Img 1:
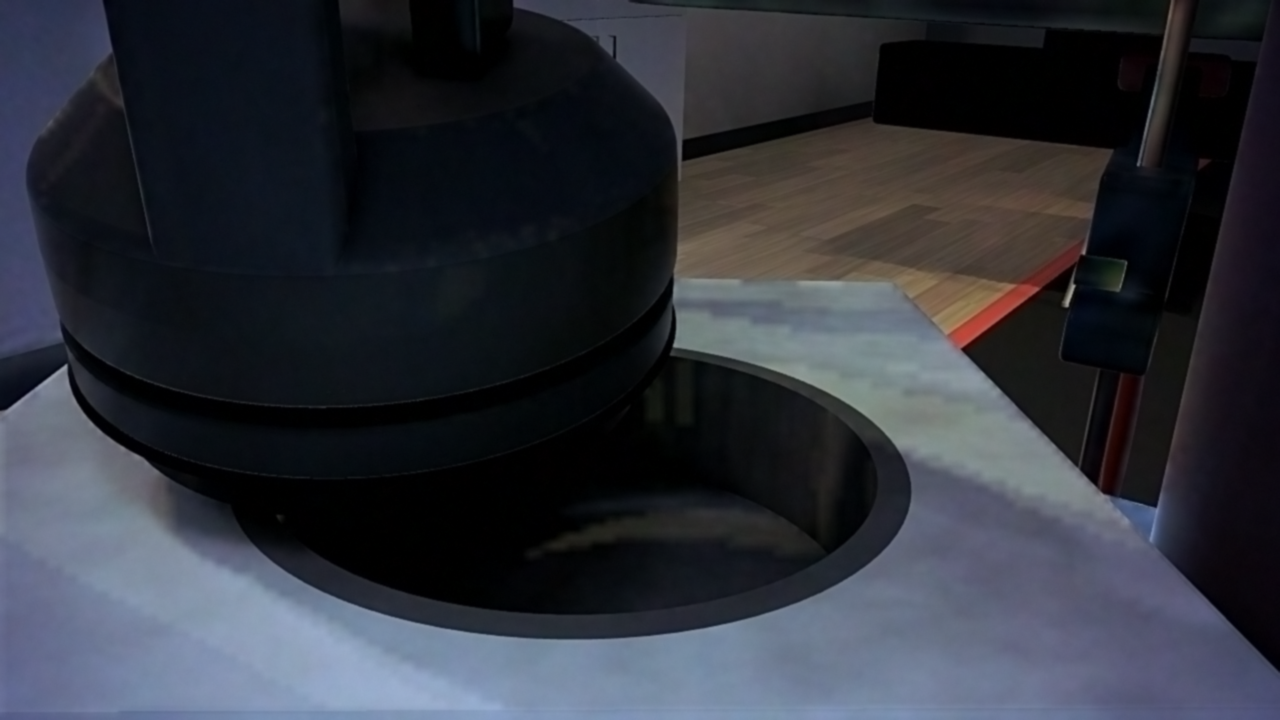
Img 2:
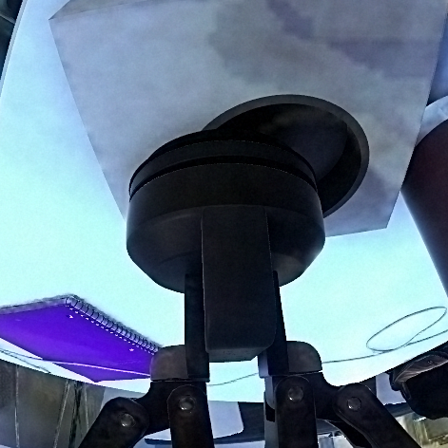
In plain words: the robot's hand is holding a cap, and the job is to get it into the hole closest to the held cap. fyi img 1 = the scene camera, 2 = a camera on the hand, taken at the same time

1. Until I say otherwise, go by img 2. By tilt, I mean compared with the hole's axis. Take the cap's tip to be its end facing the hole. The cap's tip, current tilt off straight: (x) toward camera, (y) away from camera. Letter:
x
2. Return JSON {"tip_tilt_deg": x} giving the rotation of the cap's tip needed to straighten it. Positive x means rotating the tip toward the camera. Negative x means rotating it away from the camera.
{"tip_tilt_deg": -11.1}
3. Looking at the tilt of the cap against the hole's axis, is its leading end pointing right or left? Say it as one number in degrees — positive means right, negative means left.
1.1
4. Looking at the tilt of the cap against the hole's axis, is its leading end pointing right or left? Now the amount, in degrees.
right, 1.1°
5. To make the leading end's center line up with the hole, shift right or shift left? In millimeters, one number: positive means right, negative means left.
25.2
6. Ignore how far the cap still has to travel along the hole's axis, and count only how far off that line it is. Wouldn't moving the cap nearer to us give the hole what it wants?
No
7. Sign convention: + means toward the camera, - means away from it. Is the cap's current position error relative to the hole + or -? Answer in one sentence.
The error is +.
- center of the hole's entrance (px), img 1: (576, 446)
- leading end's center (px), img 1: (392, 357)
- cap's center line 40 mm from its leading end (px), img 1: (363, 70)
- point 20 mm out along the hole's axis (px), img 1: (579, 305)
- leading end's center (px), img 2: (222, 183)
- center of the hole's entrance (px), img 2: (278, 176)
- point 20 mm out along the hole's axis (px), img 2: (285, 208)
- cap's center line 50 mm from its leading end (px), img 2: (230, 297)
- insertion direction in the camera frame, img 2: [-0.09, -0.66, 0.75]
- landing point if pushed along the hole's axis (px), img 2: (221, 168)
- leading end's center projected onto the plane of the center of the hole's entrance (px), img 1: (395, 419)
